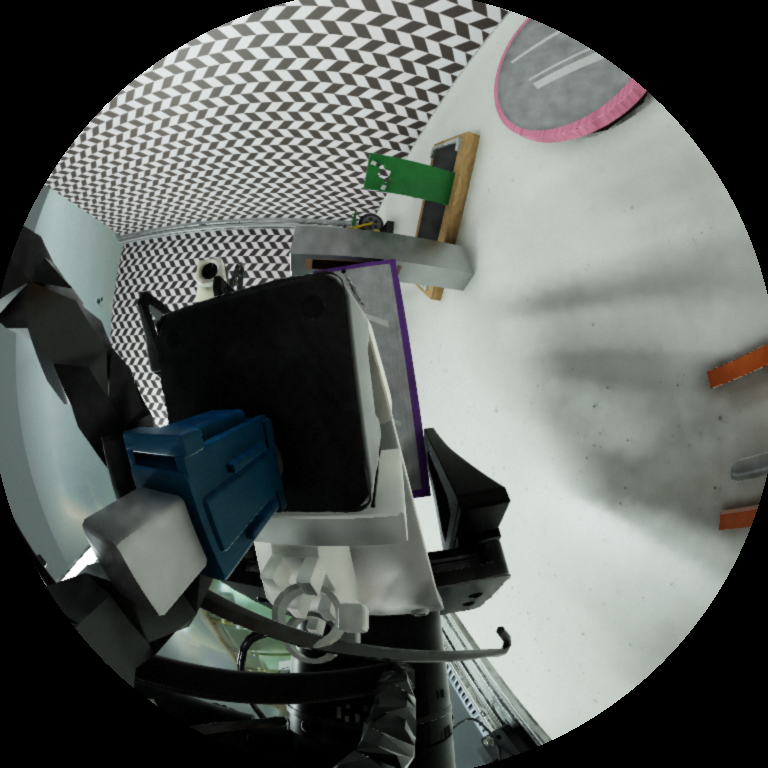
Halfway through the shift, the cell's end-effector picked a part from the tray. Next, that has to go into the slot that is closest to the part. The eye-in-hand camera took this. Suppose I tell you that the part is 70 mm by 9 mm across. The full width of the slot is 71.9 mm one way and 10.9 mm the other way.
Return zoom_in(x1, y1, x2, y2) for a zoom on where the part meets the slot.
zoom_in(260, 220, 410, 370)
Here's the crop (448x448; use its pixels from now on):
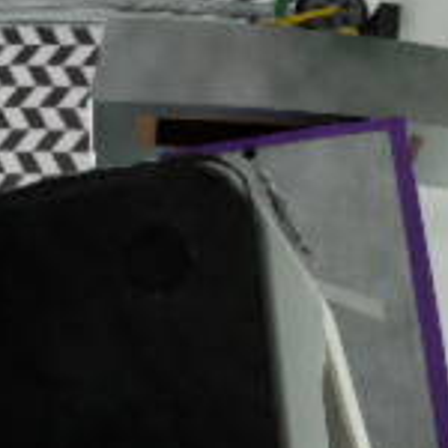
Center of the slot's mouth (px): [280, 138]
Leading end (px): [280, 142]
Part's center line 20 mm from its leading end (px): [284, 196]
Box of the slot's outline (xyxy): [154, 117, 406, 162]
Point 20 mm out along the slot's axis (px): [282, 186]
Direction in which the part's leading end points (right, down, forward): [-0.11, -0.95, 0.30]
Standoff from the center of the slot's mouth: 4.2 mm
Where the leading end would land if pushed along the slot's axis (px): [280, 132]
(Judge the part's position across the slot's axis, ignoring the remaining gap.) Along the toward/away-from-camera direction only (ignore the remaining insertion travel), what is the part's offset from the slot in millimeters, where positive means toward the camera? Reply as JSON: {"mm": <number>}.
{"mm": 2.2}
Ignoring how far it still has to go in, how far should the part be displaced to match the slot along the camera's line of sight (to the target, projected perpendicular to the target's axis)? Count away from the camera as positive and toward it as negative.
+2.2 mm
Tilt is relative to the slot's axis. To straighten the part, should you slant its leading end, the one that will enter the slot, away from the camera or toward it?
away
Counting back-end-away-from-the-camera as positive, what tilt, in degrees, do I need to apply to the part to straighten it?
-4.9 degrees
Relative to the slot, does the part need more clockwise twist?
Yes.
